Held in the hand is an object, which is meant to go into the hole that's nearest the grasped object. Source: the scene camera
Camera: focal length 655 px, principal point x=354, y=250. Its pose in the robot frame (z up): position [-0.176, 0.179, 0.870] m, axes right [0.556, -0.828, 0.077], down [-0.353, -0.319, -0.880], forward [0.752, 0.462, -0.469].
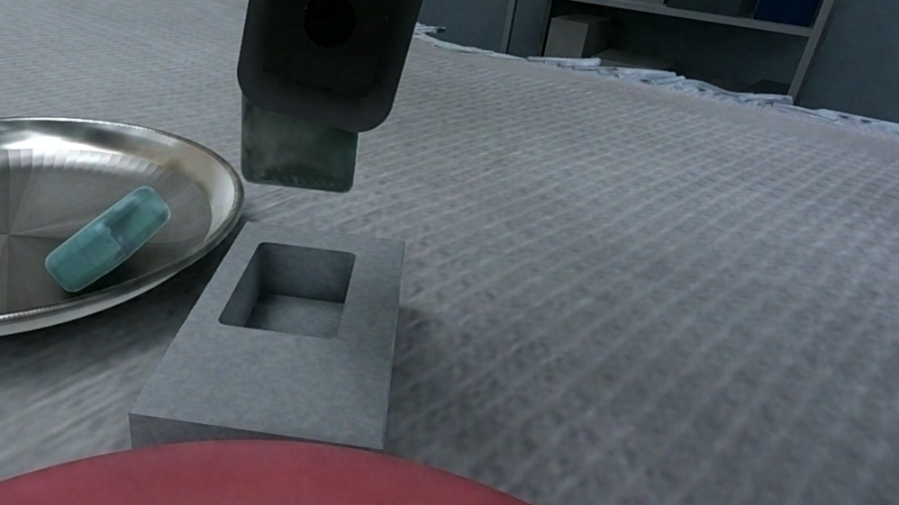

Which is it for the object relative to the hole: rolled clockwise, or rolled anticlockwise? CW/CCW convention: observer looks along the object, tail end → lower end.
anticlockwise
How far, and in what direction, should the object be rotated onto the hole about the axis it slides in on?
4 degrees clockwise
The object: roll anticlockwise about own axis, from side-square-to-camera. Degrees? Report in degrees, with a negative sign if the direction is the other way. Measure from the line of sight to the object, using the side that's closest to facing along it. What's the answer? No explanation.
-5
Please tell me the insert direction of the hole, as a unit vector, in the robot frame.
[0.00, 0.00, -1.00]
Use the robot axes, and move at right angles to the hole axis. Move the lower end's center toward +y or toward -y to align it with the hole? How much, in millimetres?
8.6 mm +y
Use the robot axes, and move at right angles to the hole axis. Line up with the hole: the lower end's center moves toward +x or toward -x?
+x
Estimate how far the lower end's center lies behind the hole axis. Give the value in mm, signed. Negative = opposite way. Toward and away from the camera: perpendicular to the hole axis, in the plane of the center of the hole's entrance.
-12.5
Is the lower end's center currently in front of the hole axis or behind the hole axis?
in front
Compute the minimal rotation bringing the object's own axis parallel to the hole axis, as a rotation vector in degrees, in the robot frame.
[-1, 0, 0]
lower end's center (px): x=306, y=162
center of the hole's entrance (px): x=293, y=284
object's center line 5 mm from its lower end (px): x=307, y=135
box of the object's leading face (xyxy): [239, 132, 359, 199]
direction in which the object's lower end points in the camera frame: [-0.09, 0.88, 0.47]
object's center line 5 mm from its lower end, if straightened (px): x=307, y=135
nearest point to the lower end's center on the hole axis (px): x=299, y=139
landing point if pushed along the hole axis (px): x=299, y=316
